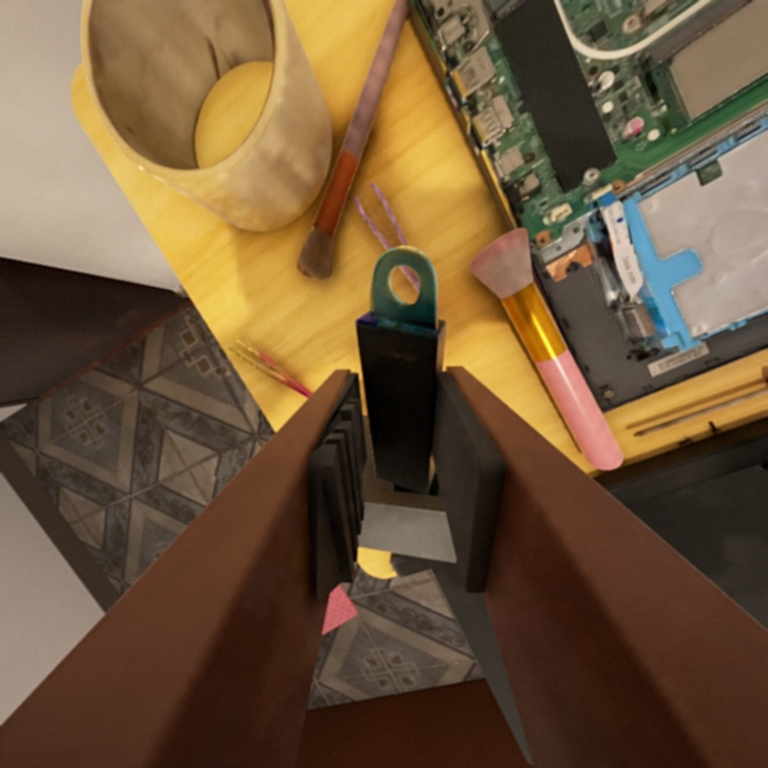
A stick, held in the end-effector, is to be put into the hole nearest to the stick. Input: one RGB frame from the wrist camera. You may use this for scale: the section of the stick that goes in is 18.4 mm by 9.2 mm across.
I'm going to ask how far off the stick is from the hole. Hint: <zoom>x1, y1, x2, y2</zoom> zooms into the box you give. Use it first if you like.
<zoom>220, 270, 540, 590</zoom>
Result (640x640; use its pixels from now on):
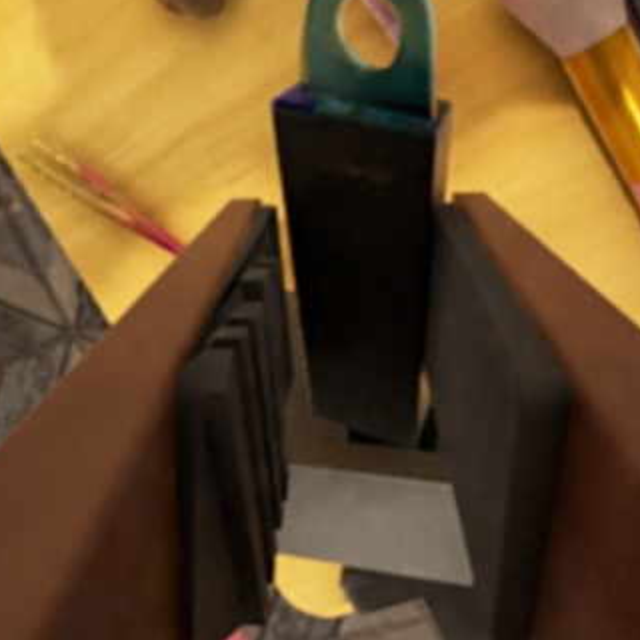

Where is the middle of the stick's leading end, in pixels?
(369, 411)

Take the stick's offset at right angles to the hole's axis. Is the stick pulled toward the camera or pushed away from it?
pulled

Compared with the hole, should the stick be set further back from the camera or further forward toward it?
Further back

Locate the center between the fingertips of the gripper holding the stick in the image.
(357, 290)

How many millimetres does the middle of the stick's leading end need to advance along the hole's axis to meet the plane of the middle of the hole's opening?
12 mm

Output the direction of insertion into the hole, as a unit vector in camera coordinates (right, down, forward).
[0.06, 0.84, 0.55]

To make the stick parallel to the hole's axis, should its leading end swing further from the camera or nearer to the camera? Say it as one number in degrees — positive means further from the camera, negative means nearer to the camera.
0

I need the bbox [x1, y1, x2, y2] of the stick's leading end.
[309, 375, 428, 452]

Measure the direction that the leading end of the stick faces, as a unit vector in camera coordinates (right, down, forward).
[0.05, 0.83, 0.55]

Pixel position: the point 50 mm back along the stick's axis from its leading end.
(368, 134)

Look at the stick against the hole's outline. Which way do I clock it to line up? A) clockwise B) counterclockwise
B

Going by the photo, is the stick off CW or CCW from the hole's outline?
It's off 13° CW.

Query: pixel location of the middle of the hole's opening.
(390, 423)

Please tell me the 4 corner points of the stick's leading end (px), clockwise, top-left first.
(330, 375), (428, 405), (415, 452), (309, 417)

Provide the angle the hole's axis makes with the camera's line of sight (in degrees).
35°

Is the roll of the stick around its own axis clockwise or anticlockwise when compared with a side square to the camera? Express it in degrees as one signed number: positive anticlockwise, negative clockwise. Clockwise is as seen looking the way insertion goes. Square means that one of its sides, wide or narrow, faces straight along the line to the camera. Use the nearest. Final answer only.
-19

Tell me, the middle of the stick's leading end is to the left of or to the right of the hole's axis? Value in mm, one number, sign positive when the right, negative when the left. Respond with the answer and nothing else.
-4

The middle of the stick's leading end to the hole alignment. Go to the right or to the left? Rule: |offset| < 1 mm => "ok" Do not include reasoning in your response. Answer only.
Right

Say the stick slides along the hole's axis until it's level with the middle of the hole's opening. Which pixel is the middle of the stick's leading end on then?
(370, 453)

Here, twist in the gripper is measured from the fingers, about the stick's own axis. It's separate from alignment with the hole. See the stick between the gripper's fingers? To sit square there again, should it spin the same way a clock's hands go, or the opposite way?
It should spin the opposite way to a clock's hands, by 21°.

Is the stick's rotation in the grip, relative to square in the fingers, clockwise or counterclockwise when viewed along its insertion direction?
Clockwise

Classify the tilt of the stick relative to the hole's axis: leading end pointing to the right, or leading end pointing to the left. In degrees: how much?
0°

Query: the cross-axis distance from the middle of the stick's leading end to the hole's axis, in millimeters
7 mm
